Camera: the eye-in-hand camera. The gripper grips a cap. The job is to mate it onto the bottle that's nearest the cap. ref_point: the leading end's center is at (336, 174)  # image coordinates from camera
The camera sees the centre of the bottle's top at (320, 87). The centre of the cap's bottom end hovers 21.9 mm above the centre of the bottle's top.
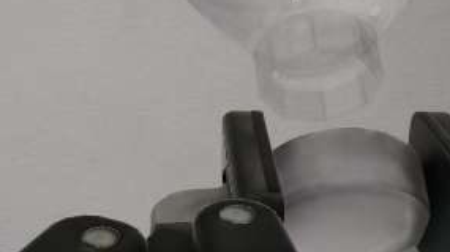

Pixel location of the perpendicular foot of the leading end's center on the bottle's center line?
(335, 181)

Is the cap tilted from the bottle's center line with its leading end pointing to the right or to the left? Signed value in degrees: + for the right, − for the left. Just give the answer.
1

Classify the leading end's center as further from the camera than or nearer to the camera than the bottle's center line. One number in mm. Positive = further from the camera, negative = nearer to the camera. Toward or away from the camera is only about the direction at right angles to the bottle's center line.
-2.6

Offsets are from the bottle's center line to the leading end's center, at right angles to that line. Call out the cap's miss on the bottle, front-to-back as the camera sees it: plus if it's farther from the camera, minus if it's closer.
-2.6 mm

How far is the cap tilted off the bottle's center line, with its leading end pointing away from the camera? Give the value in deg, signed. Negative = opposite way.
1

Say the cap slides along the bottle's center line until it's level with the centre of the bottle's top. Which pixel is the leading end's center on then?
(321, 78)
